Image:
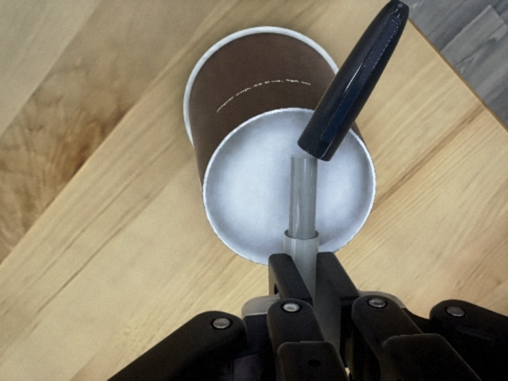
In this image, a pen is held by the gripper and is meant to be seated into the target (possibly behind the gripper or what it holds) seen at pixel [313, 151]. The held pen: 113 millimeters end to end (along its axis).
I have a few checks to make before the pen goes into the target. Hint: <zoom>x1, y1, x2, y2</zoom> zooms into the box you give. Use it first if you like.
<zoom>210, 120, 350, 260</zoom>
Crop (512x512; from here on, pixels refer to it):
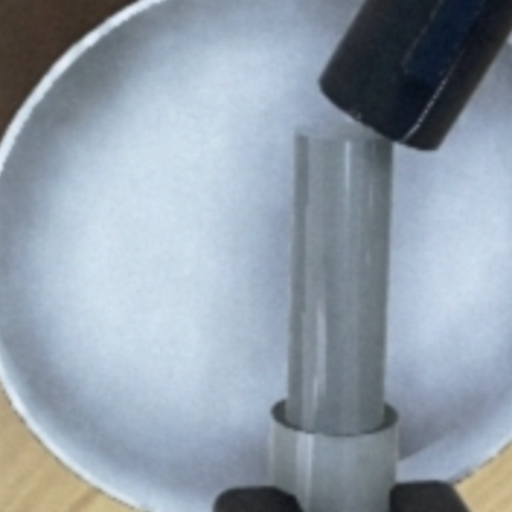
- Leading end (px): (343, 131)
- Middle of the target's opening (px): (376, 115)
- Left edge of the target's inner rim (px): (325, 85)
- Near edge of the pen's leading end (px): (337, 140)
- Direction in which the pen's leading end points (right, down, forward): [0.01, -0.97, -0.25]
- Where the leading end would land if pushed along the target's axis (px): (358, 105)
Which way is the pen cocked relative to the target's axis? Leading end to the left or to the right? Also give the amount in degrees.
28 degrees left
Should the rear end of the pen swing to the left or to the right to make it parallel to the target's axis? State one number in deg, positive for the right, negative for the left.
-28
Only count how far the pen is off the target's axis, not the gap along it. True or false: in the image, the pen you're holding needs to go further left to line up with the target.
False
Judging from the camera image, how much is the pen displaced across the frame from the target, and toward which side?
2 mm toward the left
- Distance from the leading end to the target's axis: 2 mm
